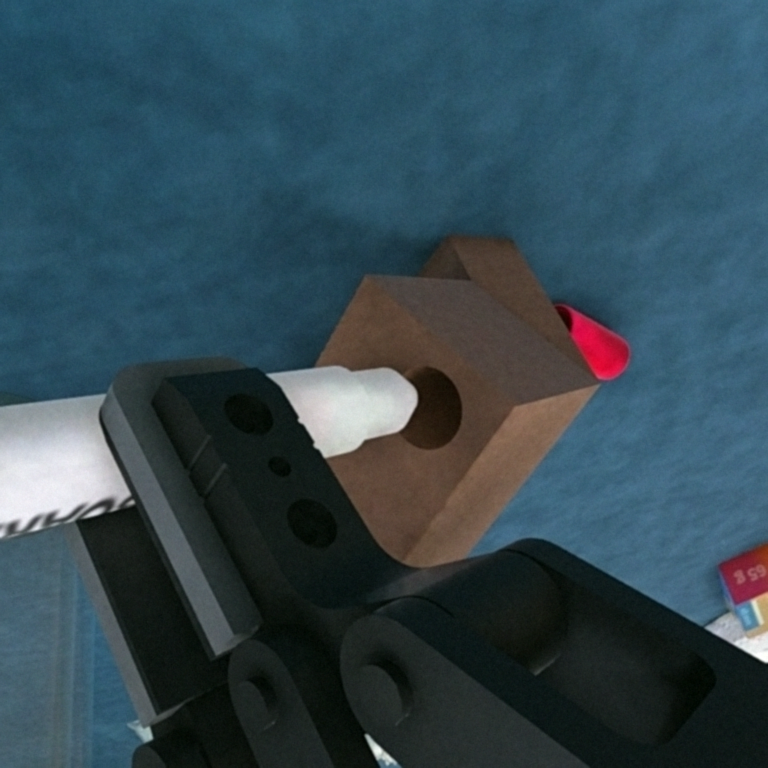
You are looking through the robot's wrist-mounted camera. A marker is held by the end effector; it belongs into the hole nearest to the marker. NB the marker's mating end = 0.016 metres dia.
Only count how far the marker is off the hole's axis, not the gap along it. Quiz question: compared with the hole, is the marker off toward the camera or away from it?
Away from it

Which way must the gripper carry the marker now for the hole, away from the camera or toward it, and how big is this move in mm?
Toward the camera, 2.7 mm.

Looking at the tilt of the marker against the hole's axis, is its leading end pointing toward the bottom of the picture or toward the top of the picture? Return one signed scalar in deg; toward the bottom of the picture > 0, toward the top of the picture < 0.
0.0

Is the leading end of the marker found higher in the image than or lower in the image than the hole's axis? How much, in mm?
Higher, 3.0 mm

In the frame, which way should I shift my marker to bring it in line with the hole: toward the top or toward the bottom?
bottom

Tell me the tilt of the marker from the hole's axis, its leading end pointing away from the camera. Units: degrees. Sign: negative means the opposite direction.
-7.5

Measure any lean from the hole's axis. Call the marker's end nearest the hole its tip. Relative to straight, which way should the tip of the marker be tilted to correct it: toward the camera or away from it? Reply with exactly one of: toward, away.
away
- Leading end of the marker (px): (406, 396)
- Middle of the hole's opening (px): (425, 408)
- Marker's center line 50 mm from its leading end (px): (192, 437)
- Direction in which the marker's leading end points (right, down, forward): [0.67, -0.11, 0.73]
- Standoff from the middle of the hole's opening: 2.1 mm
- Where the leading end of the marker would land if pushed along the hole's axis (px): (411, 395)
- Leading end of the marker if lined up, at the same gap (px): (419, 409)
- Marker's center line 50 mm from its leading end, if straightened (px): (218, 431)
